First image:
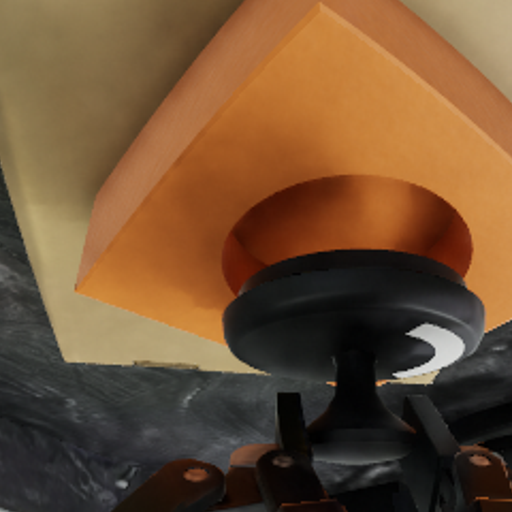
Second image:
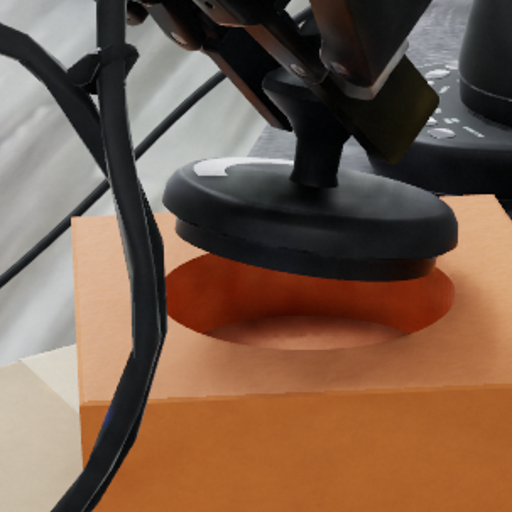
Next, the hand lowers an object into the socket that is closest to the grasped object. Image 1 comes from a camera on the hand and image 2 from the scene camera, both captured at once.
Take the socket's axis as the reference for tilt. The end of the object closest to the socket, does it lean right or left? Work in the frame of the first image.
It leans right.
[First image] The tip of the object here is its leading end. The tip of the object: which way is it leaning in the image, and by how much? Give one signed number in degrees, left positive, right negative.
-3°
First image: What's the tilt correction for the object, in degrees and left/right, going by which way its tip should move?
3° left
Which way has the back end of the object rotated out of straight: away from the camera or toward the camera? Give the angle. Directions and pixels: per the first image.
Away from the camera, 12°
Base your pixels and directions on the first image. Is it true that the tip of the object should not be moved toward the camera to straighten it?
Yes
